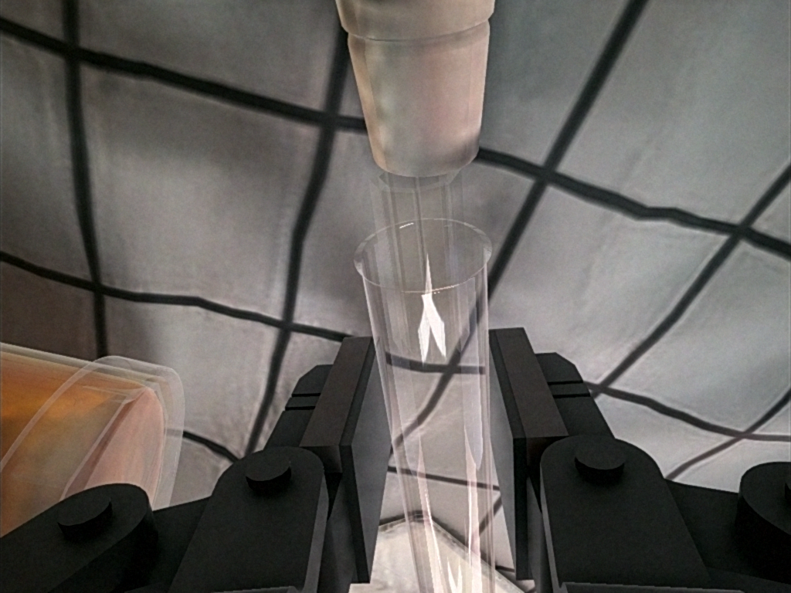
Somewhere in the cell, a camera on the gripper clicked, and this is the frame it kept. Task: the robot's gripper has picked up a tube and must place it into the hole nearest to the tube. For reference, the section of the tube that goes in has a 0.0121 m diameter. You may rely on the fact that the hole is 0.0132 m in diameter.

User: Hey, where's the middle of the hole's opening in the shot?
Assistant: (425, 153)
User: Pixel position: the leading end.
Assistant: (414, 173)
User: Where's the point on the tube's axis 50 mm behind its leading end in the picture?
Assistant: (439, 420)
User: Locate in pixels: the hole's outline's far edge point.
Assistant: (423, 133)
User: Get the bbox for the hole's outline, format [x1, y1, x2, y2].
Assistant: [379, 133, 472, 175]
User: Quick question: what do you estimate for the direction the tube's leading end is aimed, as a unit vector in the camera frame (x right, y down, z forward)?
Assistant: [-0.11, -0.81, -0.57]
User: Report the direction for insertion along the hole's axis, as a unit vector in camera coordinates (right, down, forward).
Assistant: [-0.09, -0.76, -0.64]
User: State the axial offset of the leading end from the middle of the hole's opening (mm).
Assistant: 1.4 mm
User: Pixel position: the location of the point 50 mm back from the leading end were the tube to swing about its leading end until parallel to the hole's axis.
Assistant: (433, 403)
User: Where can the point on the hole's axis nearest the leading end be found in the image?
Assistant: (426, 162)
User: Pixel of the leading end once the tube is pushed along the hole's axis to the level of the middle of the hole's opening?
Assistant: (413, 164)
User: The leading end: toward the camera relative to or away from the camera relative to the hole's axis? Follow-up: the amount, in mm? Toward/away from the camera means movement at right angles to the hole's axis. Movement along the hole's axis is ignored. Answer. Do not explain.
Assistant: toward, 3.1 mm
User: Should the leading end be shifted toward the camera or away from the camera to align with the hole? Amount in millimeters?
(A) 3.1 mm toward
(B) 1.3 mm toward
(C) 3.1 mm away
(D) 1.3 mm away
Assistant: C
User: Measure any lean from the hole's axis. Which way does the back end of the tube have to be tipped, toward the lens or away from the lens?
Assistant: Away from the lens
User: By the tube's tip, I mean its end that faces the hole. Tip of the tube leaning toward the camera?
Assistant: No
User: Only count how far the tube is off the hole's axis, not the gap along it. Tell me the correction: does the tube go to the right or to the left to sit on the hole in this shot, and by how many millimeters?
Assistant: To the right, 1.8 millimeters
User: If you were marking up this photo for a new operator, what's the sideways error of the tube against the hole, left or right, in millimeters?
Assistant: Left, 1.8 mm
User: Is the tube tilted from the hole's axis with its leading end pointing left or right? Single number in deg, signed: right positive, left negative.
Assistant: -1
